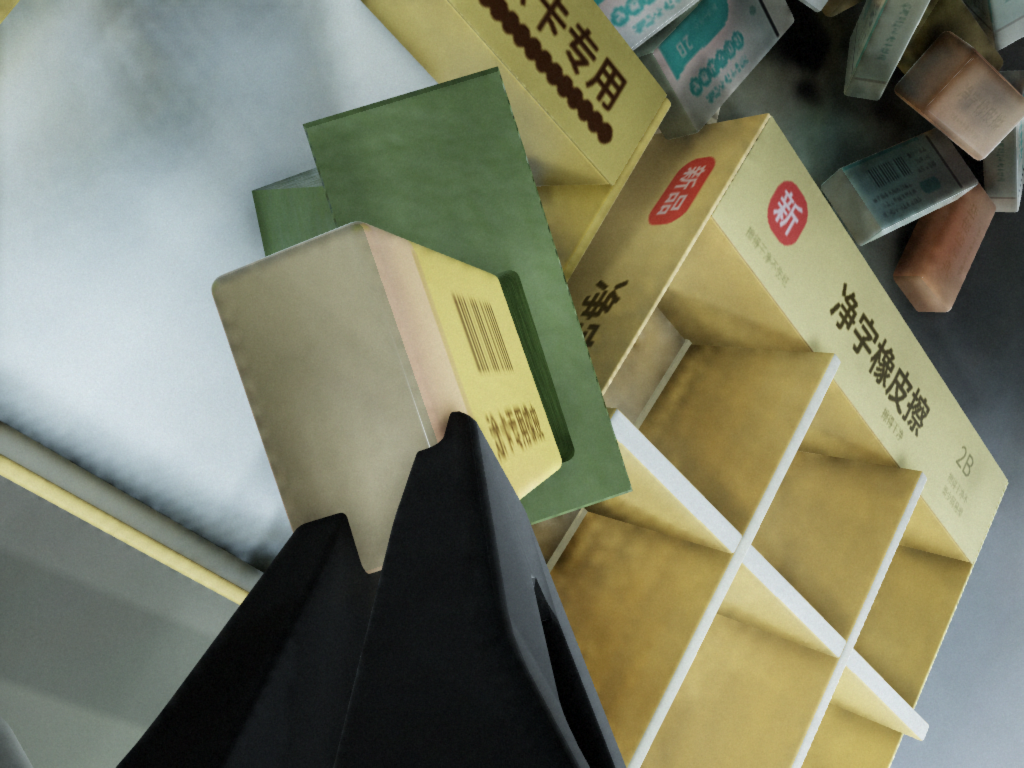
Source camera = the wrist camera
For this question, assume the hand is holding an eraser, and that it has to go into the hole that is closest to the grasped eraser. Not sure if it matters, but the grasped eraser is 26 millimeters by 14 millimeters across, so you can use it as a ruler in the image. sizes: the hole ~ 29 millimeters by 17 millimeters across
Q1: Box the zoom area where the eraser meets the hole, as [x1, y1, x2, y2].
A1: [240, 50, 760, 570]
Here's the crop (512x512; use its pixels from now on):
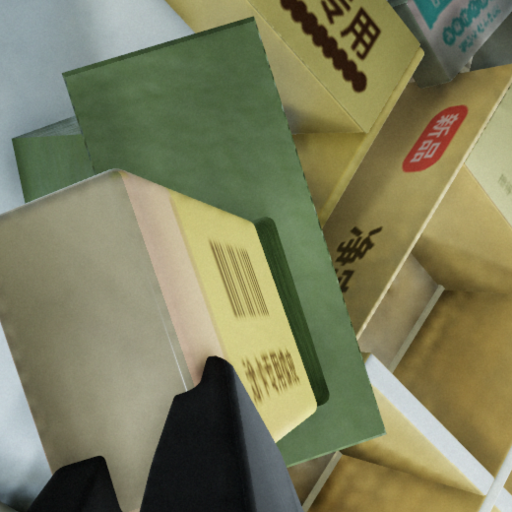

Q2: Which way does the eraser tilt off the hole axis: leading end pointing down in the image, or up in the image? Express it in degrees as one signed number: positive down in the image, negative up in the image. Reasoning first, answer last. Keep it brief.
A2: Leading end at (236, 332)
50 mm back along its center line: (102, 350)
If it were straight, that would be at (271, 339)
The difference has a component of 11.2 px down in the image
At about 12.64 px/mm, that's 11.2 / 12.64 = 0.9 mm
Its tail end leans asin(0.9 / 50) = 1° that way, so its leading end points up in the image
Answer: -1

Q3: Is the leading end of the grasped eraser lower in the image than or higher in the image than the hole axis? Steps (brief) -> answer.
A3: Leading end at (236, 332), hole at (247, 325)
Gap along the axis ≈ 18.2 mm
Pushed straight in, it lands at (229, 330)
Its miss has a component of 5.0 px down in the image
Scale that way ≈ 6.82 px/mm
Offset = 5.0 / 6.82 = 0.7 mm
Answer: Lower

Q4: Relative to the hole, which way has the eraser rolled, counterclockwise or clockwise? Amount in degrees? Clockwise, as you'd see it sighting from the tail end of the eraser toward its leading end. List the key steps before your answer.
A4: Across its leading end, its midline runs from (203, 237) to (269, 428)
Matched to the hole, that would run from (206, 236) to (267, 429)
So it's rolled about 2° counterclockwise
Answer: 2° counterclockwise

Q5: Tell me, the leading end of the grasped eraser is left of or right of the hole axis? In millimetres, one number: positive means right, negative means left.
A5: -2.6

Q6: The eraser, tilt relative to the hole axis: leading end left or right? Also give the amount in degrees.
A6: 15° right

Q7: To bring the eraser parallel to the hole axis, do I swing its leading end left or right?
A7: Left

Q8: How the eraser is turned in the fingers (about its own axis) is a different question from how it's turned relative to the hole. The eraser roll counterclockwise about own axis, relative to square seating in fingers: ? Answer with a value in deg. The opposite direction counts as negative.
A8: 2
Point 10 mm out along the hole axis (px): (252, 326)
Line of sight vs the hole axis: 4°
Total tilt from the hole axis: 15°
